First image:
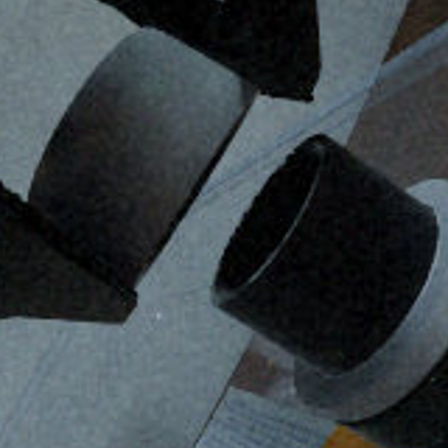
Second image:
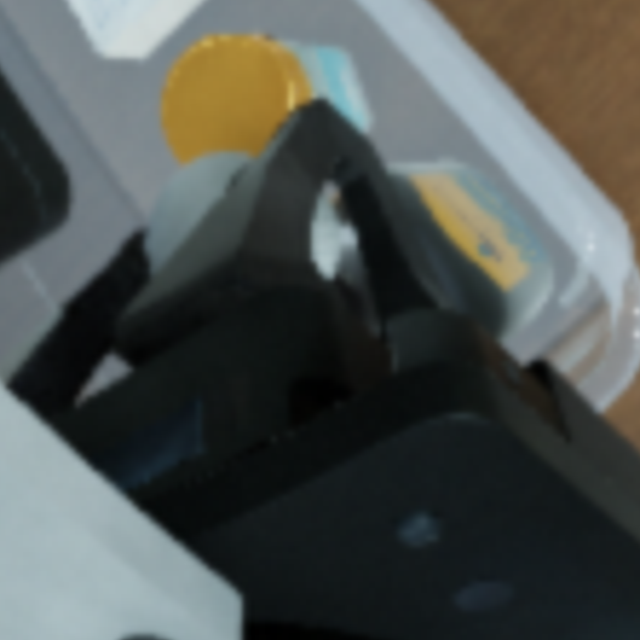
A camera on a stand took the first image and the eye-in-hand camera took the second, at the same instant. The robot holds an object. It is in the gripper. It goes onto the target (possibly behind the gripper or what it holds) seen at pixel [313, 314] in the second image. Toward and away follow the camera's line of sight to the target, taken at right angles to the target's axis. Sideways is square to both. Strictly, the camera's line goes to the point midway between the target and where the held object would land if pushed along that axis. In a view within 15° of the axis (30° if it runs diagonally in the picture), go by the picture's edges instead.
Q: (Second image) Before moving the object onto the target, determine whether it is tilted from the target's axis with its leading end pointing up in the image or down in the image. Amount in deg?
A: Down, 11 deg
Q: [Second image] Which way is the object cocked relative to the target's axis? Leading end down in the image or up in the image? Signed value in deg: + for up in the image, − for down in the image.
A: -11
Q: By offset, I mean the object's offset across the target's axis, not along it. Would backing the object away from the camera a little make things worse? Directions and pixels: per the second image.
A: Yes
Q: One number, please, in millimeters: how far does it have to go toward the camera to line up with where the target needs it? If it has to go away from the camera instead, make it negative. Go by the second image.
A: +2.5 mm
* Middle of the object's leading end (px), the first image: (196, 190)
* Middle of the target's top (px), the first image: (267, 218)
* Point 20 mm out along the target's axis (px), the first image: (109, 117)
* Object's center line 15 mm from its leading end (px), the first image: (96, 128)
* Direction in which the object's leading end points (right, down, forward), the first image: [0.84, 0.54, -0.10]
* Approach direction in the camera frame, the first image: [0.85, 0.52, 0.10]
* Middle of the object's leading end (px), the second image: (264, 245)
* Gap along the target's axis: 5.8 mm
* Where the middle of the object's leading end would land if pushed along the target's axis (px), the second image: (278, 242)
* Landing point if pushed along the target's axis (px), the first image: (235, 215)
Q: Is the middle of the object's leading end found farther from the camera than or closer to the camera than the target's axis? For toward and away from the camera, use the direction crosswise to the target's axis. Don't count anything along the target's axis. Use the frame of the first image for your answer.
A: Farther
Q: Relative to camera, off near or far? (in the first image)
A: Far
